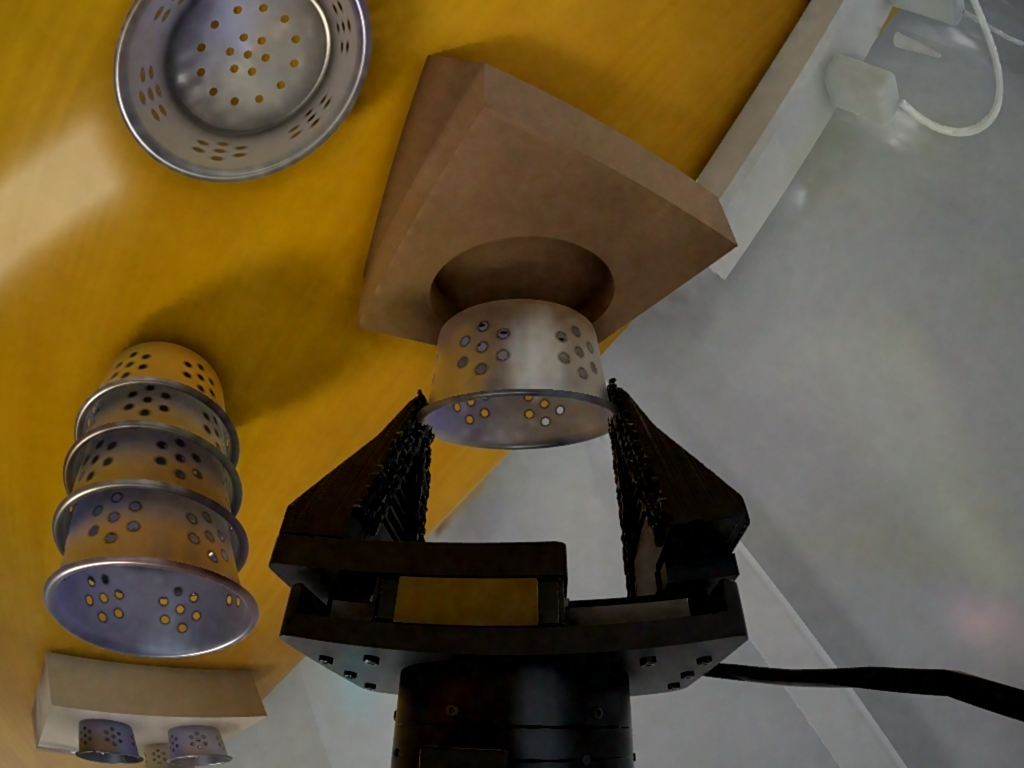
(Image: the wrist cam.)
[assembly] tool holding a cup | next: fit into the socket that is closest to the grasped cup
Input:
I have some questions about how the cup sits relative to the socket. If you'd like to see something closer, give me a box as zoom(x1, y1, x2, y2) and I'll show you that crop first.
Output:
zoom(370, 220, 670, 520)
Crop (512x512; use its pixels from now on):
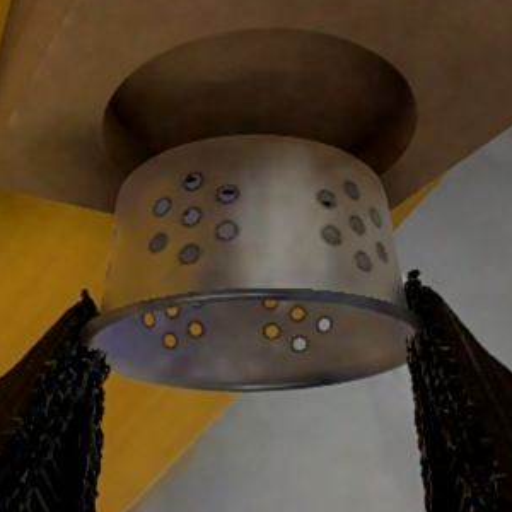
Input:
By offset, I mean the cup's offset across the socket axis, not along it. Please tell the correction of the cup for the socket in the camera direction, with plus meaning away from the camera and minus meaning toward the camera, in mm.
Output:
-17 mm
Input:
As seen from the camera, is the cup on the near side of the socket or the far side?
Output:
far
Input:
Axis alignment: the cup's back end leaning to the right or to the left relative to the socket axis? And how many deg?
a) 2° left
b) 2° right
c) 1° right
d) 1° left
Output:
a
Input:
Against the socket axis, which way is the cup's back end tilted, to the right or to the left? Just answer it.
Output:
Left
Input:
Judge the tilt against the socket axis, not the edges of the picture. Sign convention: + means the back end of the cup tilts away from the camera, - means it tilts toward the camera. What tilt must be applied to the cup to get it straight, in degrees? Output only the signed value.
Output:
-5
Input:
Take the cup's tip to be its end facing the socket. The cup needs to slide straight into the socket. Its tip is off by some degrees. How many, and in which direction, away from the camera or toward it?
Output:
5 degrees, toward the camera.
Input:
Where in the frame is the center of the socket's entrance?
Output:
(260, 135)
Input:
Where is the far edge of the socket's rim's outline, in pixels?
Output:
(264, 213)
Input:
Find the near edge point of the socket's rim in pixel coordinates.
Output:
(255, 27)
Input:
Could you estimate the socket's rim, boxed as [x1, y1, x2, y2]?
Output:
[102, 27, 416, 213]
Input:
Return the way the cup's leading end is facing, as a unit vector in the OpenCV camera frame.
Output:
[-0.02, -0.94, 0.35]
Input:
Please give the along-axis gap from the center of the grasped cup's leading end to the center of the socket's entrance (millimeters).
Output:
5
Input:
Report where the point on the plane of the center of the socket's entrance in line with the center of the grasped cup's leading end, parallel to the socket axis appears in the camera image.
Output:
(250, 179)
